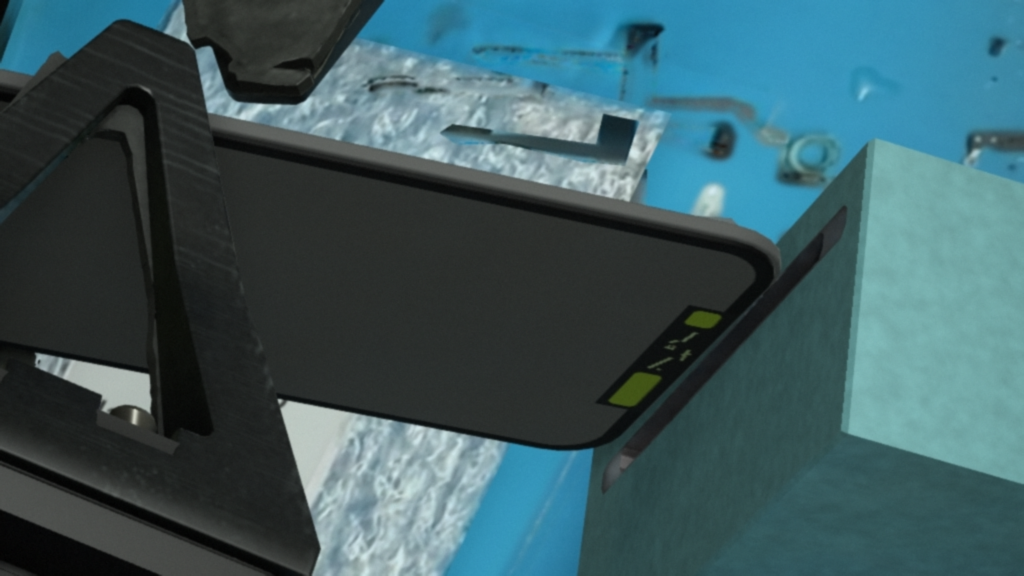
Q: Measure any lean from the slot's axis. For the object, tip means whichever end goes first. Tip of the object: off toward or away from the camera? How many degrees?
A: Away, 4°
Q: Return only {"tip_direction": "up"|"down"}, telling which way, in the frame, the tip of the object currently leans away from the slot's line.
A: {"tip_direction": "up"}
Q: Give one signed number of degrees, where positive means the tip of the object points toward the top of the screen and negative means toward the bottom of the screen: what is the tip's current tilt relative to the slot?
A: 5
